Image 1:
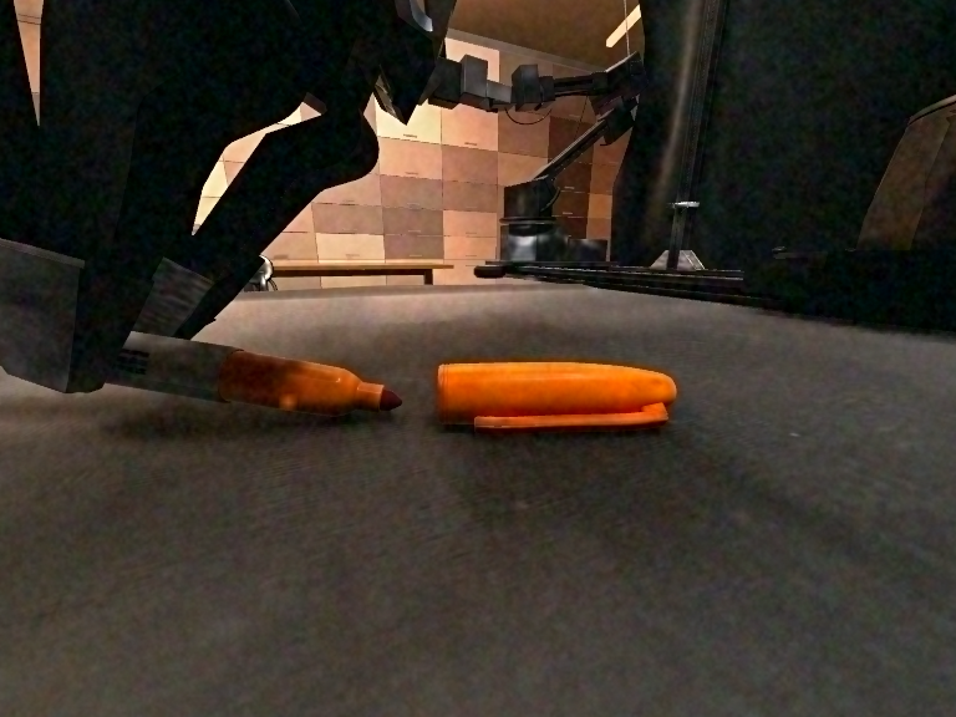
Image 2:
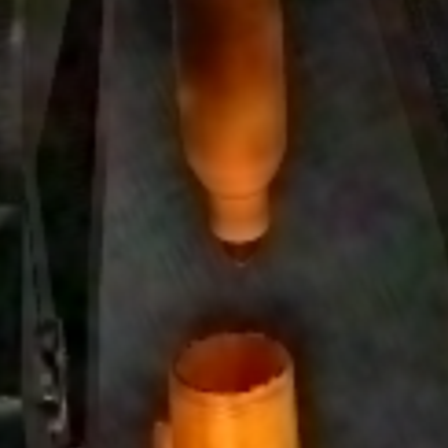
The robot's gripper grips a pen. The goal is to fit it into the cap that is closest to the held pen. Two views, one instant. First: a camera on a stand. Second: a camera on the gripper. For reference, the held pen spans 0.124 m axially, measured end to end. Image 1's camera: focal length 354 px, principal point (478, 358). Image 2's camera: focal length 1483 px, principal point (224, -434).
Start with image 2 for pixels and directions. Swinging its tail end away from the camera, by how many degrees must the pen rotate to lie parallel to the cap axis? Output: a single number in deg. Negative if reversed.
+11
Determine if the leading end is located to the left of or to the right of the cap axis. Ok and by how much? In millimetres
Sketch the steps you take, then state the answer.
Leading end at (242, 263), cap at (230, 361)
Gap along the axis ≈ 8.9 mm
Pushed straight in, it lands at (247, 346)
Its miss has a component of 18.2 px to the right
Scale that way ≈ 9.33 px/mm
Offset = 18.2 / 9.33 = 2.0 mm
Answer: 2.0 mm right
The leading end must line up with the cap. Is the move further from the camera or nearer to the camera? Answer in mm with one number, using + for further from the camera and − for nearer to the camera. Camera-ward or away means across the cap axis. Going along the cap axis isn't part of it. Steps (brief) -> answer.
Image 2: leading end at (242, 263), cap at (230, 361)
Image 1: leading end at (402, 402), cap at (440, 393)
Let g be the gap along the axis, d the offset away from image 2's camera, and s the offset to the right in image 2
s ≈ 1.9 mm
In image 2 it looks 9.2 mm out along the axis: 0.88 g + 0.47 d = 9.2
In image 1 it looks 1.9 mm across the axis (down is positive): 0.92 d - 0.4 s = 1.9
Solving: g = 8.9 mm, d = 2.9 mm
Answer: -2.9
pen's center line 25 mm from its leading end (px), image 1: (290, 384)
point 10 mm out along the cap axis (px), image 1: (394, 394)
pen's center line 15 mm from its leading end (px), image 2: (234, 136)
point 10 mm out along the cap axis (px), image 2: (224, 267)
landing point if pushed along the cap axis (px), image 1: (441, 402)
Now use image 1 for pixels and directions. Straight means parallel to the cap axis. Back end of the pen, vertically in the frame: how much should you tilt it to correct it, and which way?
10°, down
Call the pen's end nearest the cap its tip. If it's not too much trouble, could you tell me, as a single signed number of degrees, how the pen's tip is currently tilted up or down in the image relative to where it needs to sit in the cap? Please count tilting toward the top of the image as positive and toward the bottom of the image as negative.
-10°
